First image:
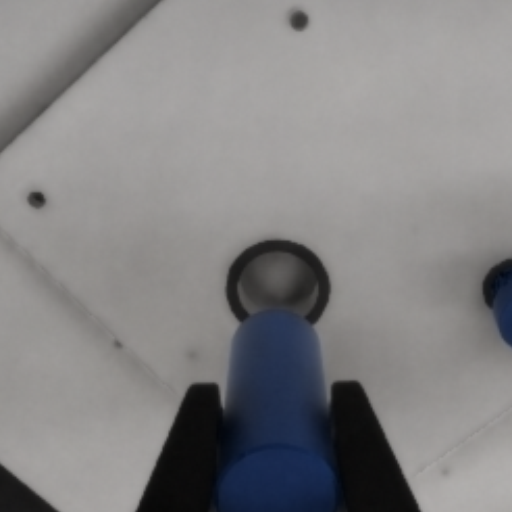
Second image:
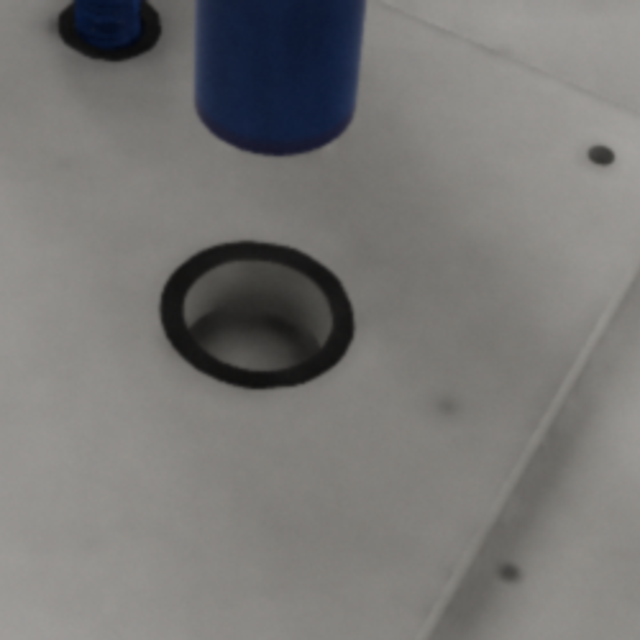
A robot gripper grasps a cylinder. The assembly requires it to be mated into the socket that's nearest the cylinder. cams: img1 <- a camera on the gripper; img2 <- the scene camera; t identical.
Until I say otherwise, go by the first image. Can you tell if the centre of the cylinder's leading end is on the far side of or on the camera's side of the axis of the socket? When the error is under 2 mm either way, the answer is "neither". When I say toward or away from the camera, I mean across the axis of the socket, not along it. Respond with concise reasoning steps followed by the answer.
The first image: leading end at (275, 350), socket at (278, 289)
The second image: leading end at (274, 102), socket at (258, 313)
Let g be the gap along the axis, d the offset away from the first image's camera, and s the offset to the right in the first image
s ≈ -0.2 mm
In the first image it looks 10.6 mm out along the axis: 0.37 g + 0.93 d = 10.6
In the second image it looks 20.7 mm out along the axis: 0.66 g + 0.32 d + 0.68 s = 20.7
Solving: g = 32.3 mm, d = -1.4 mm
So: neither

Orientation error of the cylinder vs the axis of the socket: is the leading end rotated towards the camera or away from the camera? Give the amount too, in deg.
3° away
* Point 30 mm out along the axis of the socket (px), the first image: (276, 352)
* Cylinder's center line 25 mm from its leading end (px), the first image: (277, 412)
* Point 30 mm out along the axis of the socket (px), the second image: (286, 114)
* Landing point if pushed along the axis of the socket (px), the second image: (245, 316)
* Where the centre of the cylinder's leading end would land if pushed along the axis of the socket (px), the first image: (277, 283)
